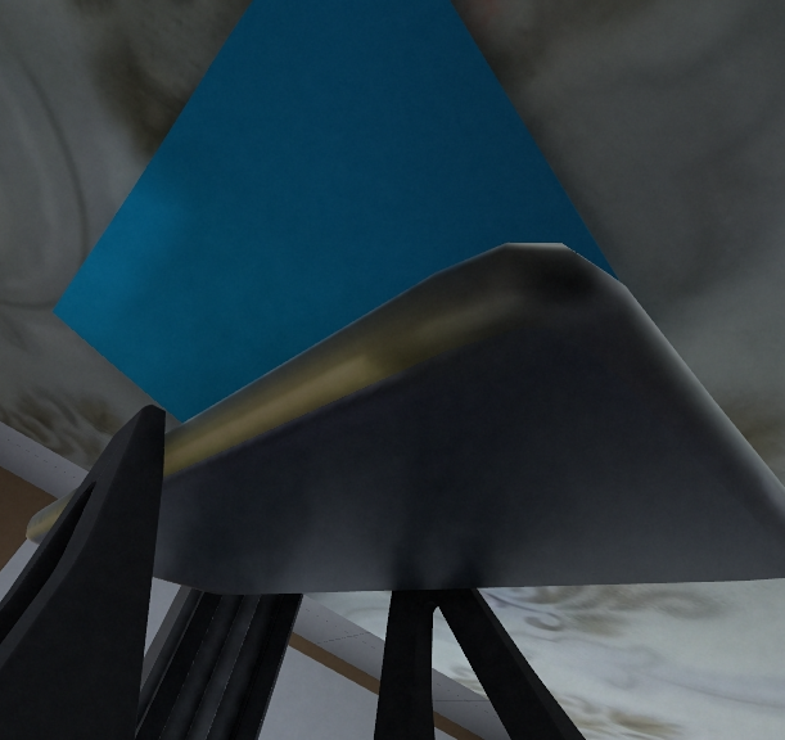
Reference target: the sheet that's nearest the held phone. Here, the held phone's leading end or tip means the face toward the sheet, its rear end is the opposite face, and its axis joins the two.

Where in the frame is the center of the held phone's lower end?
(284, 515)

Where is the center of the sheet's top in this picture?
(275, 325)

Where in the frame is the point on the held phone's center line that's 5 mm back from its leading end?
(281, 535)

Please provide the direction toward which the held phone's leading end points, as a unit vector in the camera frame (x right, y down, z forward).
[0.14, -0.80, 0.58]

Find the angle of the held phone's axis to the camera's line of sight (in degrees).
73 degrees

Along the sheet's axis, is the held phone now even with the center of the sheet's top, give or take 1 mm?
No

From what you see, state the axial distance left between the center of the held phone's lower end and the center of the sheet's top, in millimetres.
44.1 mm

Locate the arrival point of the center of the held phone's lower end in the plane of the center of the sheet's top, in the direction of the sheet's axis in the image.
(333, 392)

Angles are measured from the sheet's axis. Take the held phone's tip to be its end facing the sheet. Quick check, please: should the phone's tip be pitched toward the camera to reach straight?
No

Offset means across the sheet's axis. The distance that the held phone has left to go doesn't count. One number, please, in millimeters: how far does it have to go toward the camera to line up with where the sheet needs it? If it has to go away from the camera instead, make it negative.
+14.7 mm

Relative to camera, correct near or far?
Near

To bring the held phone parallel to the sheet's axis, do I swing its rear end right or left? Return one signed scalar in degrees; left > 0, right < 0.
14

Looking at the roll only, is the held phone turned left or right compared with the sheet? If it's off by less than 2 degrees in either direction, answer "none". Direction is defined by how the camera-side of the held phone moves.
none
